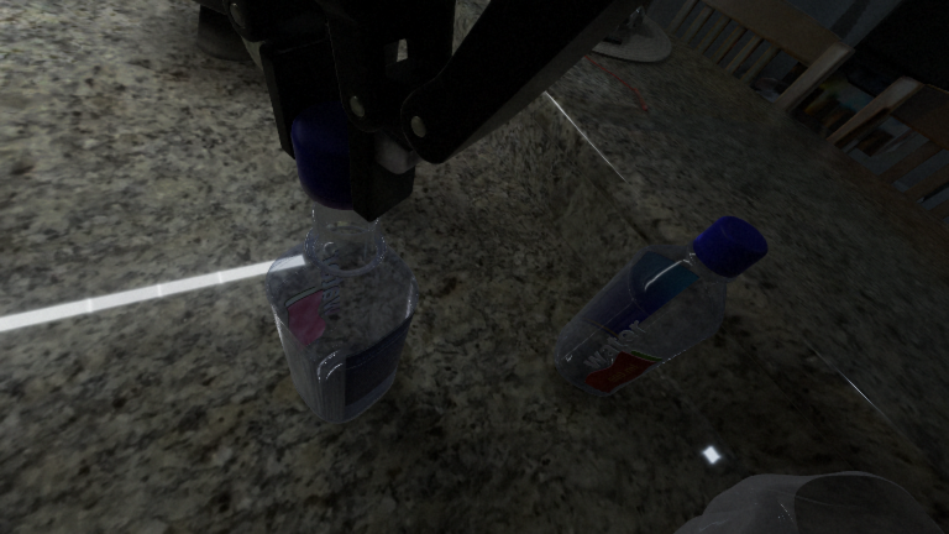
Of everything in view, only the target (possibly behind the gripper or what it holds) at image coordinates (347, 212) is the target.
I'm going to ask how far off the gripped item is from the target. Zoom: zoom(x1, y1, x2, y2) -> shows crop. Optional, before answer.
zoom(270, 40, 490, 260)
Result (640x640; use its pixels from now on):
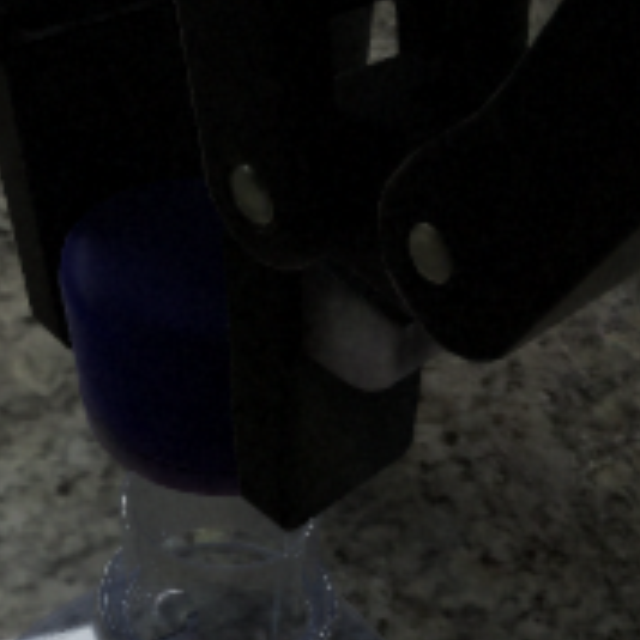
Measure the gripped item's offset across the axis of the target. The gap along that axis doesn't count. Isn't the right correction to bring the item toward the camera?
Yes
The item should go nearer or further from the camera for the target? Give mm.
Nearer, 4.3 mm.
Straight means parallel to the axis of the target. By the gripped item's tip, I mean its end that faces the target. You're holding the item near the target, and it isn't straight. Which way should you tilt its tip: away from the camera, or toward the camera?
toward
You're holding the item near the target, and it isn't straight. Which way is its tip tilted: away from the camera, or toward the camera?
away
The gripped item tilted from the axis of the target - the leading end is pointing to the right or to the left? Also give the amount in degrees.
3.0 degrees right
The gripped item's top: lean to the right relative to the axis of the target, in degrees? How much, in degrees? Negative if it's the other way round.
-3.0
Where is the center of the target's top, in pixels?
(223, 502)
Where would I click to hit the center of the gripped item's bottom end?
(221, 401)
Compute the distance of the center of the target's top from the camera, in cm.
14.8 cm
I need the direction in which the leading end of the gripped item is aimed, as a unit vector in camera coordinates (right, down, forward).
[-0.24, 0.52, 0.82]
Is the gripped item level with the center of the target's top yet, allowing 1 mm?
No
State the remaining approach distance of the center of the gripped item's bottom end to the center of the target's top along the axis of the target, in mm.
13.3 mm
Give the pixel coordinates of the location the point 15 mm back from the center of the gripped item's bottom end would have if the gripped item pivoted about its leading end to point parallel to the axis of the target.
(221, 297)
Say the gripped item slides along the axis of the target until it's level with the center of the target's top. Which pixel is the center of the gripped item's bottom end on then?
(221, 479)
